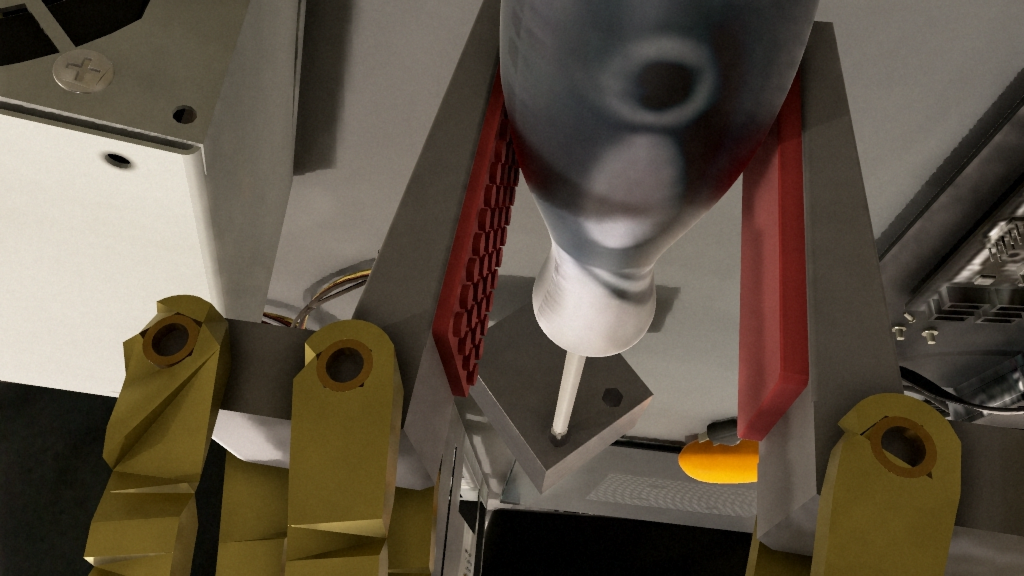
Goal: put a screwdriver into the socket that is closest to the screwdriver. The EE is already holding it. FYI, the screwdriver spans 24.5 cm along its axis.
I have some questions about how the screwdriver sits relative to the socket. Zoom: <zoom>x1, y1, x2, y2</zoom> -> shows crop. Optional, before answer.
<zoom>500, 380, 600, 480</zoom>
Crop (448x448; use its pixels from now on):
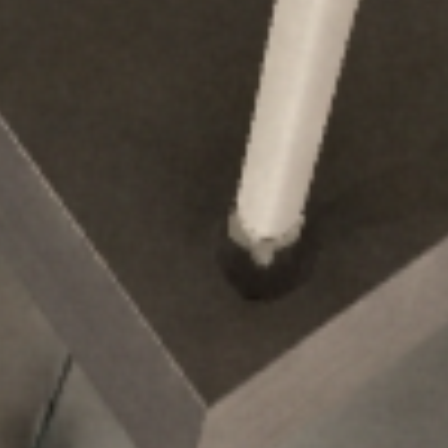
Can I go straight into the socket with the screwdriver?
Yes. It's lined up and straight, so slide it straight in.
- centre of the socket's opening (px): (264, 246)
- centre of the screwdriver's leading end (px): (259, 246)
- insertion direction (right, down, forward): [0.00, 0.44, 0.90]
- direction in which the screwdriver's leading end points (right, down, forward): [0.00, 0.44, 0.90]
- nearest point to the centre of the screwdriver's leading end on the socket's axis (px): (265, 245)
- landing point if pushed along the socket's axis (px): (259, 247)
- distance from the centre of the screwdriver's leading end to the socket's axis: 1 mm
